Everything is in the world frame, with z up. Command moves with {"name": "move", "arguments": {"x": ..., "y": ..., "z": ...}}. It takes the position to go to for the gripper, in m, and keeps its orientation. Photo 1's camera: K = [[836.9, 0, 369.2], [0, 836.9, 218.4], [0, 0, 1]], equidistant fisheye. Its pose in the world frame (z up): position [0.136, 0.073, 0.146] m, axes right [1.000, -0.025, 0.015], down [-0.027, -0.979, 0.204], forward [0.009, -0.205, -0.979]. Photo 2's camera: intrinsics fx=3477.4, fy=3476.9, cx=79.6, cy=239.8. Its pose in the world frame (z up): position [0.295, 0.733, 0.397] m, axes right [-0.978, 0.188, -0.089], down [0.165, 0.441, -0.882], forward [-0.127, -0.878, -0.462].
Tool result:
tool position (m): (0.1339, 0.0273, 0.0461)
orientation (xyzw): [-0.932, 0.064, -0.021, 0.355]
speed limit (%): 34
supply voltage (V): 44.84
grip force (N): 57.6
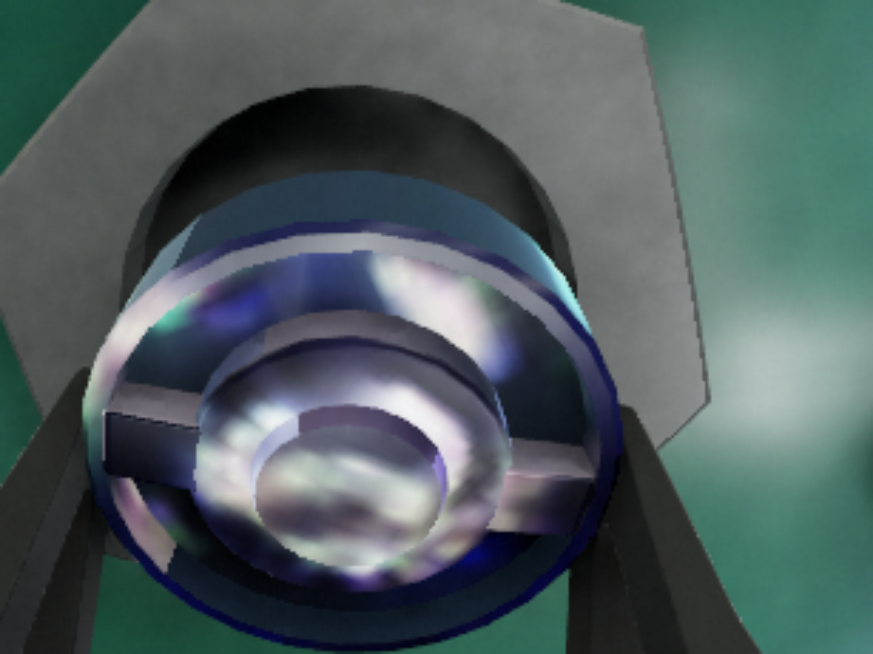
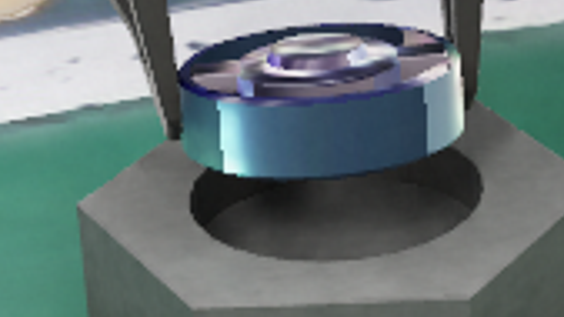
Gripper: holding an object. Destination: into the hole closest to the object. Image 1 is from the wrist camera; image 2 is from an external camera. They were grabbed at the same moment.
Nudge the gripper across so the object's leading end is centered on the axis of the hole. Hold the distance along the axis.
{"name": "move", "arguments": {"x": 0.1333, "y": 0.0345, "z": 0.0461}}

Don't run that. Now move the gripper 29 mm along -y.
{"name": "move", "arguments": {"x": 0.1339, "y": -0.0017, "z": 0.0461}}
